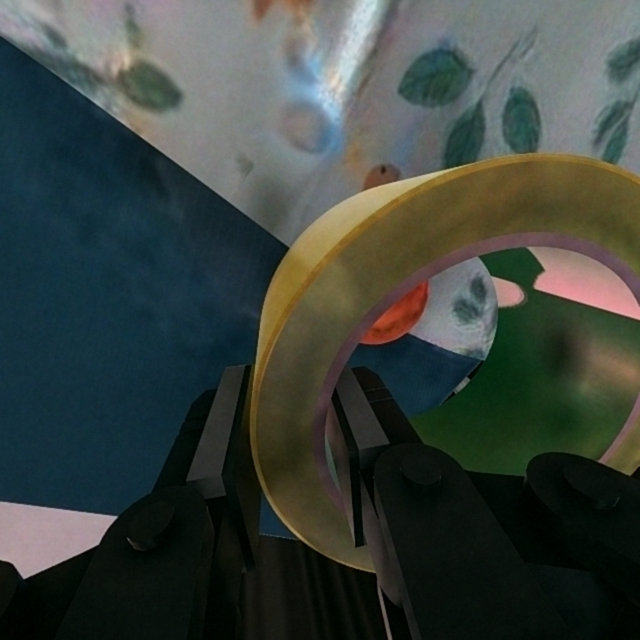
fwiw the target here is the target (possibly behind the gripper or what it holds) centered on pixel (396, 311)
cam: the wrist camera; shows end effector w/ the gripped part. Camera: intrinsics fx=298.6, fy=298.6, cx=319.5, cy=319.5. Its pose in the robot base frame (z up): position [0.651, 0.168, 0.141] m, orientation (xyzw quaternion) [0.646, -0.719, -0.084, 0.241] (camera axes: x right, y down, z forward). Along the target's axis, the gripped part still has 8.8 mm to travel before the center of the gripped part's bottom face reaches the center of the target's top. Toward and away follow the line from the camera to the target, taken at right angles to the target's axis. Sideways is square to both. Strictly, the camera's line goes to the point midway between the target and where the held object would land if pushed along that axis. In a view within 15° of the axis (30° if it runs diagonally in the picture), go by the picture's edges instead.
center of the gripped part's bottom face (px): (404, 336)
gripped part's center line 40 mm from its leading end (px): (471, 400)
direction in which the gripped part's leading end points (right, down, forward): [-0.15, -0.34, 0.93]
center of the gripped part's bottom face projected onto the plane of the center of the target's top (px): (393, 325)
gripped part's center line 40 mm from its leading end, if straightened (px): (481, 412)

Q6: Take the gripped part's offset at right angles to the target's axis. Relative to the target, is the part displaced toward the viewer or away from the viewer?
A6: Away from the viewer

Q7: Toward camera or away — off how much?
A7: 3.8 mm away from the camera.

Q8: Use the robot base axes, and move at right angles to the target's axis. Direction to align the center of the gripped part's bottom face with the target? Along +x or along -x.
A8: +x

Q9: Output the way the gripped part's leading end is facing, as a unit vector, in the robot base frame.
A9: [-0.12, -0.09, -0.99]

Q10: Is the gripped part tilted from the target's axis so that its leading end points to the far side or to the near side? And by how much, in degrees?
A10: far side, 8 degrees

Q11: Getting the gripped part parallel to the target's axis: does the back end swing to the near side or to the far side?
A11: far side

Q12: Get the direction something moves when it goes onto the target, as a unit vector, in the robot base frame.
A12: [0.00, 0.00, -1.00]
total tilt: 8 degrees
